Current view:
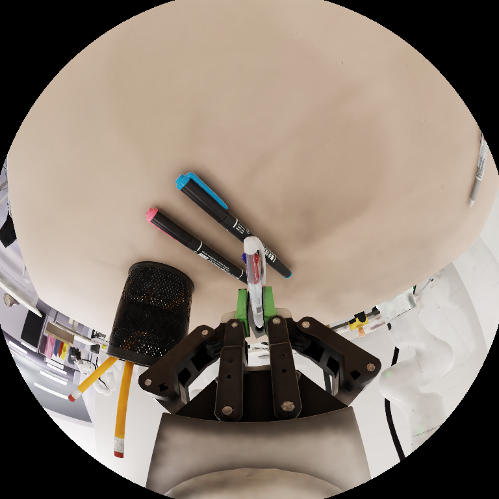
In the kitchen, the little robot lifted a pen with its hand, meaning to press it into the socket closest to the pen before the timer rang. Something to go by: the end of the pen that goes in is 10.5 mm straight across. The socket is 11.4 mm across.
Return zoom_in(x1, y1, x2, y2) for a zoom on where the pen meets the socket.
zoom_in(200, 290, 300, 390)
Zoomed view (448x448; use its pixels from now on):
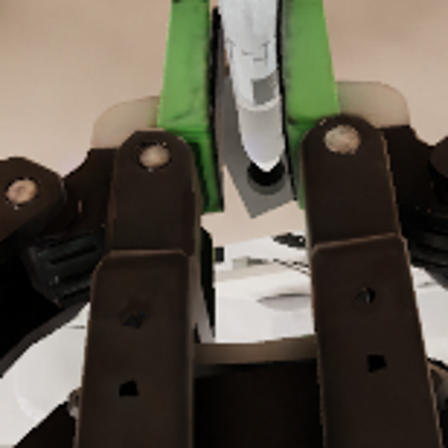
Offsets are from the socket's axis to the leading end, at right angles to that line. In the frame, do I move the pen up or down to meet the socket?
down
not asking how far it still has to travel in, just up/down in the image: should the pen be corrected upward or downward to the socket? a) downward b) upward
a
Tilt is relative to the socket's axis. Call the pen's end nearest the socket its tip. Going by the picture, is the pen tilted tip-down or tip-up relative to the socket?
tip-down
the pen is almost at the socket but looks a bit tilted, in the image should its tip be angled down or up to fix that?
its tip should be angled up.
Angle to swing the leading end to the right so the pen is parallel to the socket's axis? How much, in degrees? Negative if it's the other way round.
-3
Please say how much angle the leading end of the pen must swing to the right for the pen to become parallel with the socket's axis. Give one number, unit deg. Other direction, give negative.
-3
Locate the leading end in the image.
(267, 165)
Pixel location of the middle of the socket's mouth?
(267, 175)
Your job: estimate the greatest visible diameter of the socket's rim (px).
41
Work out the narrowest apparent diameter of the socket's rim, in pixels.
39
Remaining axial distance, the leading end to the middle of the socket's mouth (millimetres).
Unclear when looking along the axis: about 0 to 8 mm. A look from the side would settle it.
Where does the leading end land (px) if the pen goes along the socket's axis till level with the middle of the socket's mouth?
(267, 164)
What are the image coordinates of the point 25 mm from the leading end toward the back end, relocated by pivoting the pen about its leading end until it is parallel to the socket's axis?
(268, 177)
